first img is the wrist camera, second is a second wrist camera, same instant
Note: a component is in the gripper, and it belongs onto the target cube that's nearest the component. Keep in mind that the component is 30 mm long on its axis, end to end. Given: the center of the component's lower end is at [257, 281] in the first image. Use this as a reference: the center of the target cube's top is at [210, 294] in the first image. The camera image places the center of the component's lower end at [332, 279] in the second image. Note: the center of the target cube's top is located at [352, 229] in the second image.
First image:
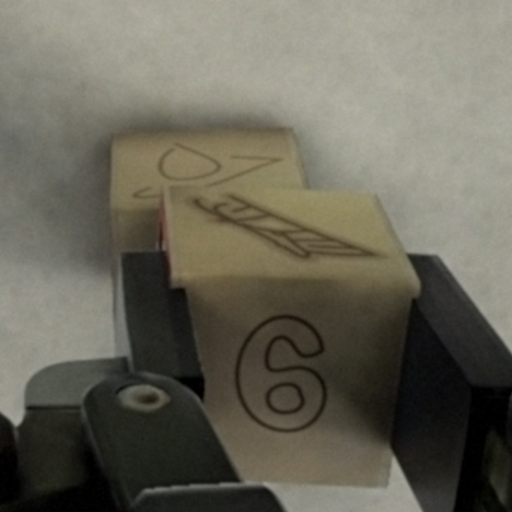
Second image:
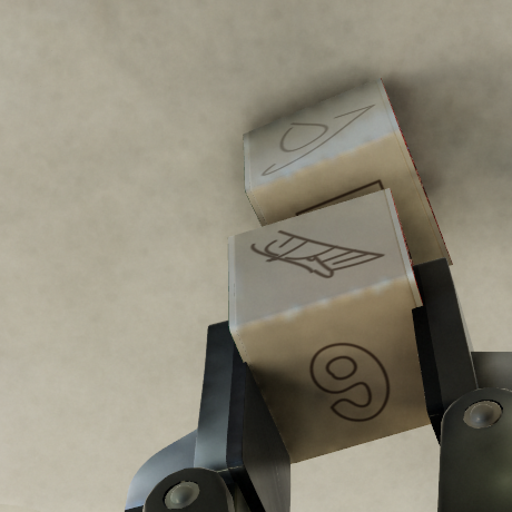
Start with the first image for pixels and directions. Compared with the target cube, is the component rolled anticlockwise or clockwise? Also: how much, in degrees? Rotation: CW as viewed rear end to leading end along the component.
5 deg clockwise

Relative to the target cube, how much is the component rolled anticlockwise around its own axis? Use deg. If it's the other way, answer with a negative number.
-5

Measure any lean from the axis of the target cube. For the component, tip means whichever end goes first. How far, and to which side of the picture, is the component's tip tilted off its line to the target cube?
2° to the left

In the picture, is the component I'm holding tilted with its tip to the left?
Yes

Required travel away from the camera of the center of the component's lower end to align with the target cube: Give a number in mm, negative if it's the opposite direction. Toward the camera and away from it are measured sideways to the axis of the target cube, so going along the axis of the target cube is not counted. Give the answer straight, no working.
4

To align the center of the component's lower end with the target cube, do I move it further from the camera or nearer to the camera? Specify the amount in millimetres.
4 mm further

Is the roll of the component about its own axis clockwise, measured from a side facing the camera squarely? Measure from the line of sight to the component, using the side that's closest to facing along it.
yes

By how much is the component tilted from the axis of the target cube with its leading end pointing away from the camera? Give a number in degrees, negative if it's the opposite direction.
3

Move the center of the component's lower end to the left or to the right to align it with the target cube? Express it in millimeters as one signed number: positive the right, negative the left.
-7

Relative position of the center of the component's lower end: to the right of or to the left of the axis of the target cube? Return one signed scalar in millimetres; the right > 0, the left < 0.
7

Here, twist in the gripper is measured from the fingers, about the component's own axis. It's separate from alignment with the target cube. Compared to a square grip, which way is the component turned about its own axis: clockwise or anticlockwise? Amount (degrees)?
1 deg clockwise
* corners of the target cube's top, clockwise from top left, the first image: [108, 208], [314, 202], [306, 374], [115, 377]
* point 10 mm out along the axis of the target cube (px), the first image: [214, 328]
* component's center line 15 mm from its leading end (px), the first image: [269, 330]
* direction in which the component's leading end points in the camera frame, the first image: [0.06, -0.42, 0.91]
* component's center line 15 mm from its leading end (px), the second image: [339, 325]
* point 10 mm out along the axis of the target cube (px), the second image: [357, 254]
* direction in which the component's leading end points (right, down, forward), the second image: [-0.10, -0.54, 0.83]
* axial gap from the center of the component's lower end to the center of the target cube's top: 6 mm
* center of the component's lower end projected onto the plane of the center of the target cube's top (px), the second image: [330, 265]
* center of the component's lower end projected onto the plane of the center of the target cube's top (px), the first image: [253, 263]

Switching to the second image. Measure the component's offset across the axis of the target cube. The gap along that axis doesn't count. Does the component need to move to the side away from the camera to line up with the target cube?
No

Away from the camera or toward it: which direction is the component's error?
Away from the camera.
